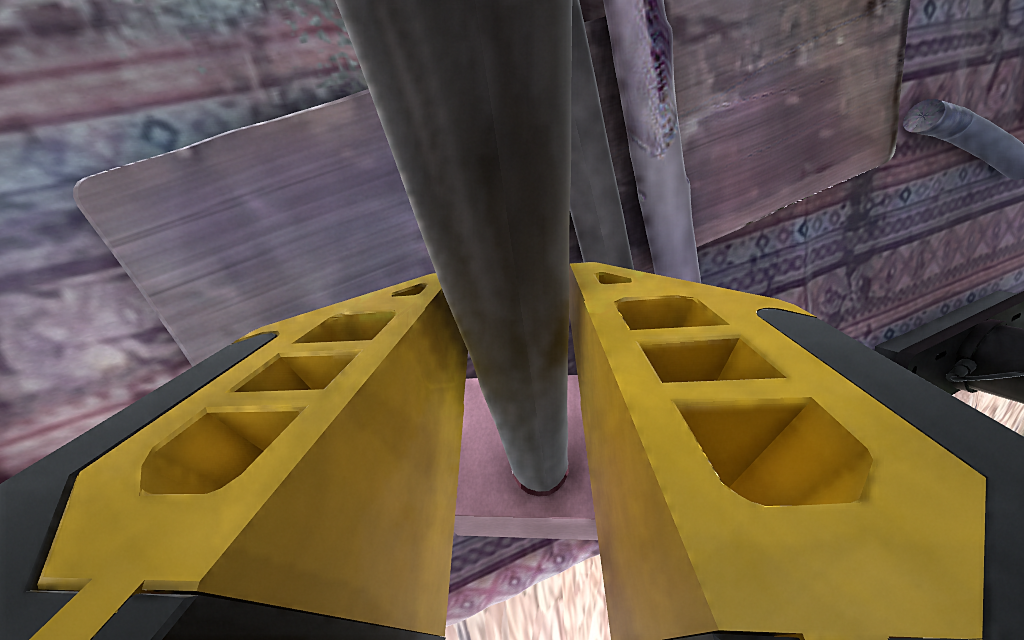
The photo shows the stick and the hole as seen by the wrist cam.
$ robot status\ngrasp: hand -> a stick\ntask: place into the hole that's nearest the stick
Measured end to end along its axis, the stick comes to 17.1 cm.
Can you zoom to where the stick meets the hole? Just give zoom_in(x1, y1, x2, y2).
zoom_in(410, 360, 680, 630)
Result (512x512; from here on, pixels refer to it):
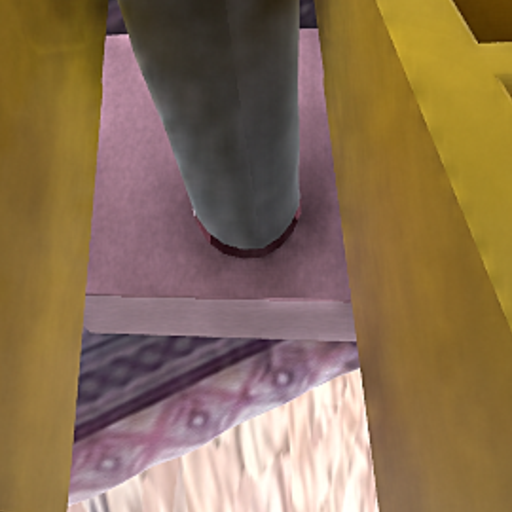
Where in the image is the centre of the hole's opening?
(246, 200)
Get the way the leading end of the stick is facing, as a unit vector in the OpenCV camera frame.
[0.12, 0.63, 0.77]
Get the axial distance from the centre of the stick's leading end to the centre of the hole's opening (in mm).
9.3
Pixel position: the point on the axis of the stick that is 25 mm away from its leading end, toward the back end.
(237, 146)
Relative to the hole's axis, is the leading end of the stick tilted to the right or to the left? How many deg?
1° left
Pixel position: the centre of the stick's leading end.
(245, 192)
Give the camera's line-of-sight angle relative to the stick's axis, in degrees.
18
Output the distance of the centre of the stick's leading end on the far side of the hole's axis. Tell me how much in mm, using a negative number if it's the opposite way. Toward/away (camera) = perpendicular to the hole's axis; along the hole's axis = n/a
-1.8
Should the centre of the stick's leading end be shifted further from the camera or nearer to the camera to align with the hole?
further
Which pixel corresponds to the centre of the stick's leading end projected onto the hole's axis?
(242, 184)
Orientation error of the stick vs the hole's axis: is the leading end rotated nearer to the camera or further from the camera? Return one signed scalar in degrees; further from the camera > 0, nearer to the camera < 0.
3
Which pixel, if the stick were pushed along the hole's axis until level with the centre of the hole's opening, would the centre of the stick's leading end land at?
(249, 208)
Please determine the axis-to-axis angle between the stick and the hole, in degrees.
4
